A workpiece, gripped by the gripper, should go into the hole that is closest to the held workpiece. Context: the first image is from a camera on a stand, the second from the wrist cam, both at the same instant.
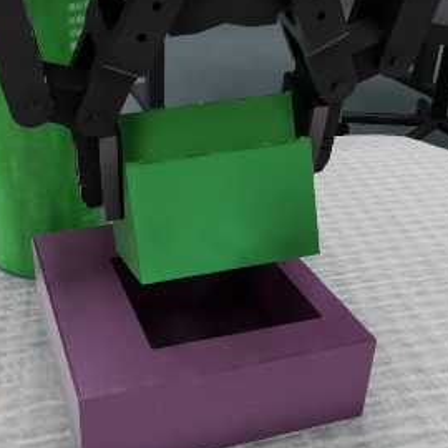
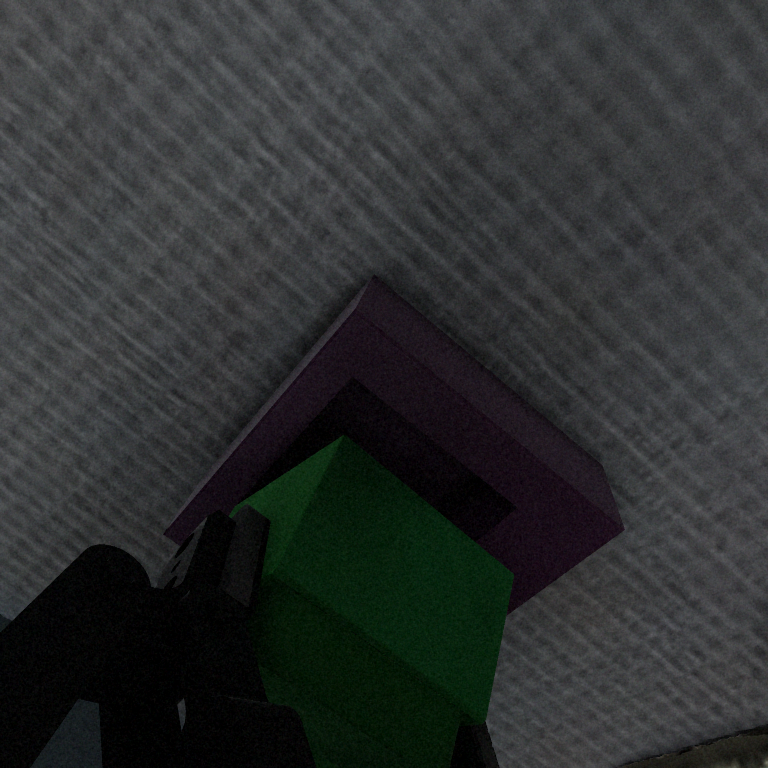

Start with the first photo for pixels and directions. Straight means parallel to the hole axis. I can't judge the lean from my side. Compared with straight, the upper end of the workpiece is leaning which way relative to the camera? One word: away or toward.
away

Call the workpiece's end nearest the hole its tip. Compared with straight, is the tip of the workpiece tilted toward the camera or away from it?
The tip is tilted 18° toward the camera.

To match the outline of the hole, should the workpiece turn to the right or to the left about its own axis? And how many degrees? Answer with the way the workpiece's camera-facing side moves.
Right, 5 degrees
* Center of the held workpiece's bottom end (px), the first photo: (208, 252)
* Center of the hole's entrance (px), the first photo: (208, 285)
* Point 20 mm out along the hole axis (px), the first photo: (210, 239)
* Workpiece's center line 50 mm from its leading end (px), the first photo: (192, 114)
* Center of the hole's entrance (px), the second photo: (372, 505)
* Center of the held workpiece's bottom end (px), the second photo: (365, 538)
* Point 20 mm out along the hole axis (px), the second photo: (361, 549)
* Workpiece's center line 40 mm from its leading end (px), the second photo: (309, 675)
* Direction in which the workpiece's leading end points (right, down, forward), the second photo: [0.31, -0.64, 0.70]
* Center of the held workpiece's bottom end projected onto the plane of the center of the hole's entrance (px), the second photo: (372, 507)
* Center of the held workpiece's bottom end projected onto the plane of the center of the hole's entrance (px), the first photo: (207, 285)

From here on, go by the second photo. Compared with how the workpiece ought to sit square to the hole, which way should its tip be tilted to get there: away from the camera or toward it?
Away from the camera

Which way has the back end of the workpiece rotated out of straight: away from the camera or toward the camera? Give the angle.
Away from the camera, 19°
